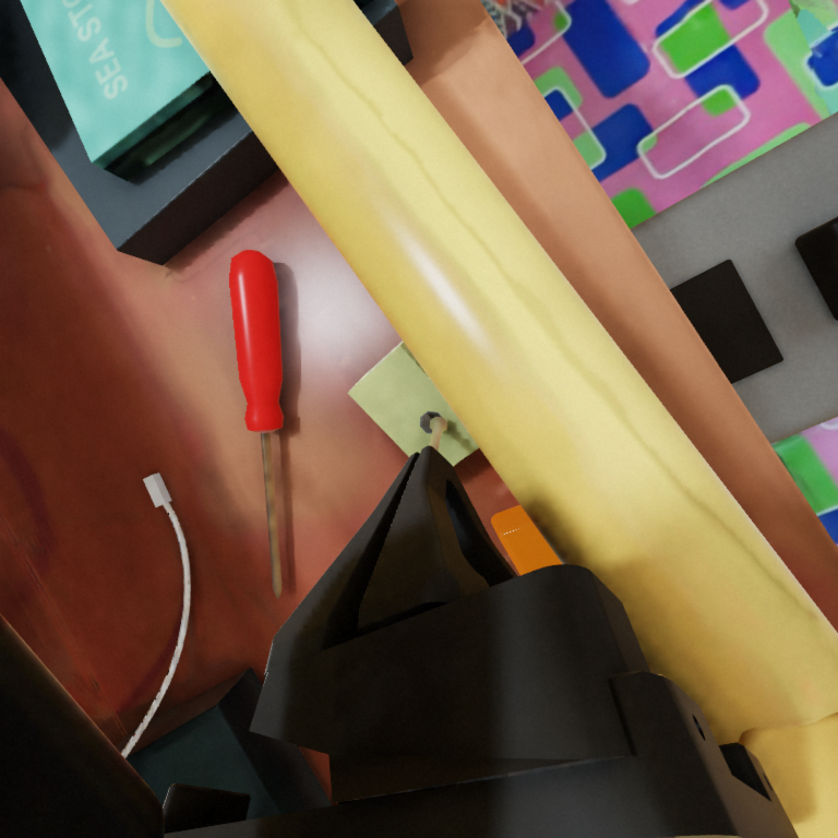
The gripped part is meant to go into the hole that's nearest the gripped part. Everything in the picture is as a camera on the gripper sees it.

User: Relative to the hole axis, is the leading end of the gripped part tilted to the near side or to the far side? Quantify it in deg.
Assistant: near side, 4.8 deg
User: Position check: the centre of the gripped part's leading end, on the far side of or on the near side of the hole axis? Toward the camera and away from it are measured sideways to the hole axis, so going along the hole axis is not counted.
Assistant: near side
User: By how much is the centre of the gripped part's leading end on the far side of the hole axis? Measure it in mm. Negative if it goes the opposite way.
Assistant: -2.0
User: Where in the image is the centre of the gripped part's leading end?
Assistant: [438, 423]
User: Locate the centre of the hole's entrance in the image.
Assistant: [432, 422]
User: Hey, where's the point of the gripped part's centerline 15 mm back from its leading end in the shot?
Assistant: [434, 441]
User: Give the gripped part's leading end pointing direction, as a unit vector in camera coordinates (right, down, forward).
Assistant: [0.15, -0.46, 0.87]
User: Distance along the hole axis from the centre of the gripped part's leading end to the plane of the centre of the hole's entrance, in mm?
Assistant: 3.4 mm
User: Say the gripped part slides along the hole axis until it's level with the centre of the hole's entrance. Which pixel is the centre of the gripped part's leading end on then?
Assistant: [439, 420]
